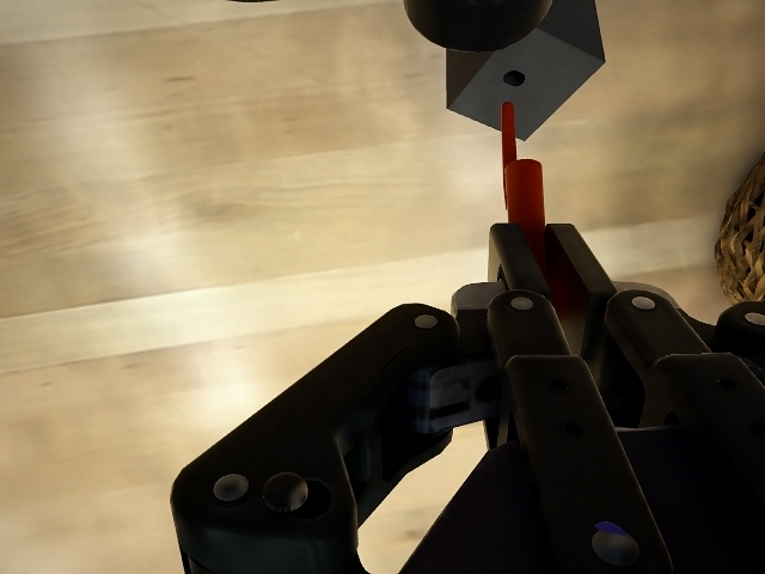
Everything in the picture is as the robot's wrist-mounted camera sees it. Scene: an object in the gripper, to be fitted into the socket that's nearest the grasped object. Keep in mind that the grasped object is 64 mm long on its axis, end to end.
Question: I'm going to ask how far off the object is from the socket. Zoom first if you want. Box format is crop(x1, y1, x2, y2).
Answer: crop(400, 50, 580, 230)
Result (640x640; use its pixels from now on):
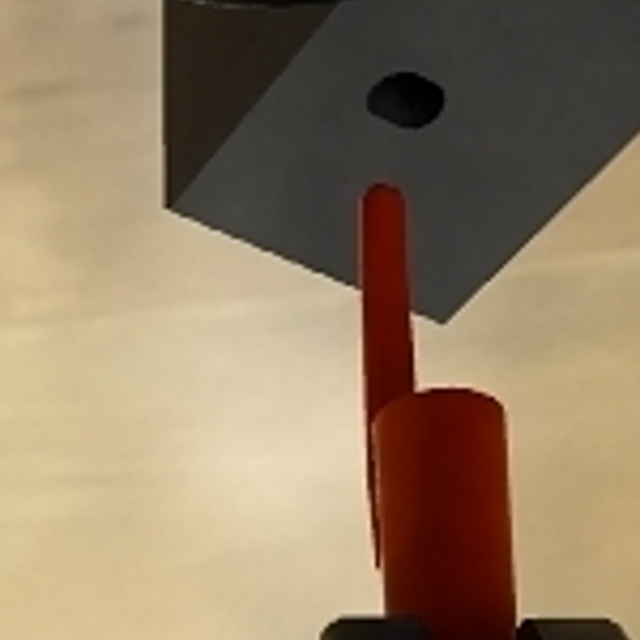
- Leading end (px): [382, 189]
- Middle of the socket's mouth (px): [406, 100]
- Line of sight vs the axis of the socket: 42.9°
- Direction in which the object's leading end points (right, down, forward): [0.02, -0.95, 0.33]
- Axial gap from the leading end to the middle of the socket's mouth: 0.63 cm
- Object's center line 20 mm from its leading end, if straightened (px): [395, 384]
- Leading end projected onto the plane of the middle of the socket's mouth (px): [378, 131]
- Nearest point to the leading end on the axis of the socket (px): [411, 158]
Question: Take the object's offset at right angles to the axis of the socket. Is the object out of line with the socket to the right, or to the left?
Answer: left
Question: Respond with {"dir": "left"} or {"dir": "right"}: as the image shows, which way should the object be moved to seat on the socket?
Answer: {"dir": "right"}
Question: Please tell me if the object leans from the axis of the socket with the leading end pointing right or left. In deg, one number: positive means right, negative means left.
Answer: 1.0
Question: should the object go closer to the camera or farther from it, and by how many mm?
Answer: closer to the camera, 2.8 mm
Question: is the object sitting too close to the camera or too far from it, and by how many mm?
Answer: too far from the camera, 2.8 mm
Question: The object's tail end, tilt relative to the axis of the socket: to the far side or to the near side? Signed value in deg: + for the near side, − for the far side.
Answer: -11.2
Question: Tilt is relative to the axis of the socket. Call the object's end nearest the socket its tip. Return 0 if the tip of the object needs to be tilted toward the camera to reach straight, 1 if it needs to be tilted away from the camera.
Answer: 1
